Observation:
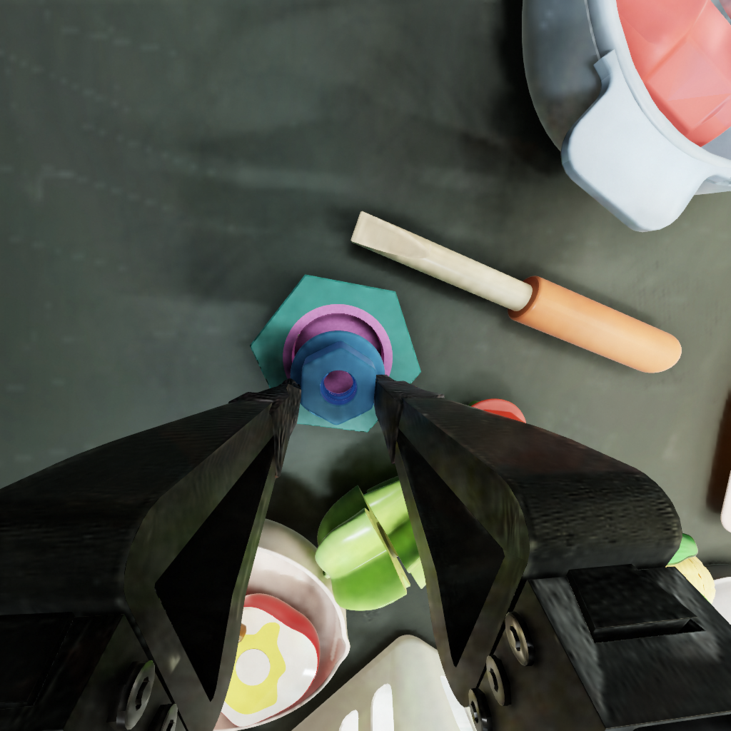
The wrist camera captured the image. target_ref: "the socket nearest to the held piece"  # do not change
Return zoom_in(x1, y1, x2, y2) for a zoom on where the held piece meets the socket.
zoom_in(210, 280, 420, 490)
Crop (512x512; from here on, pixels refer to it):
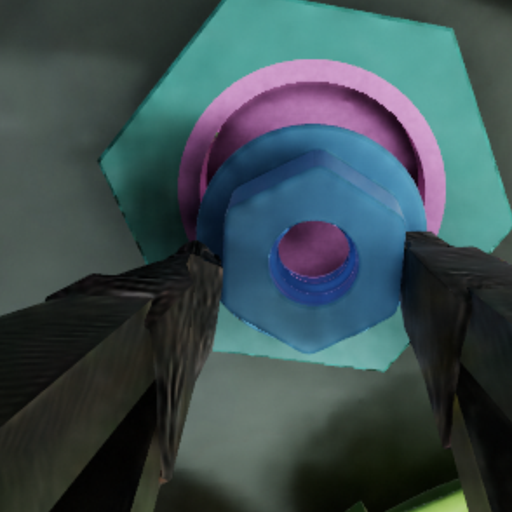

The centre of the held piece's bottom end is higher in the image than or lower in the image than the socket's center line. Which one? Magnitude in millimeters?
5 mm lower

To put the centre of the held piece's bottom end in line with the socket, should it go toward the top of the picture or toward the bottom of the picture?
up

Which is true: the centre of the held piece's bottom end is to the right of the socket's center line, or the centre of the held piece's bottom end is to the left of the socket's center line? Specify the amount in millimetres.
0 mm

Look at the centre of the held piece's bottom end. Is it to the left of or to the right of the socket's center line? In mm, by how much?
0 mm

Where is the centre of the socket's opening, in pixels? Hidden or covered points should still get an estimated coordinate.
(314, 194)

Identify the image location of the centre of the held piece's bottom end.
(313, 235)

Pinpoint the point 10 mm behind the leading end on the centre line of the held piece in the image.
(314, 256)

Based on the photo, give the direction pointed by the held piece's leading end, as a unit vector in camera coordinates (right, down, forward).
[-0.09, -0.27, 0.96]

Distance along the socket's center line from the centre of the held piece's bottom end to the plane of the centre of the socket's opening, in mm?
Unclear from nearly end-on: probably 4 to 17 mm. A side view would help.

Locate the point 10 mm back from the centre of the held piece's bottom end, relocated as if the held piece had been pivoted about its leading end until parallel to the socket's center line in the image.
(313, 255)

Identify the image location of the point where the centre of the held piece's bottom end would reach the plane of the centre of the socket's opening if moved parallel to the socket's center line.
(313, 222)

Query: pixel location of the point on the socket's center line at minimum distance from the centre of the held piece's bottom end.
(314, 205)
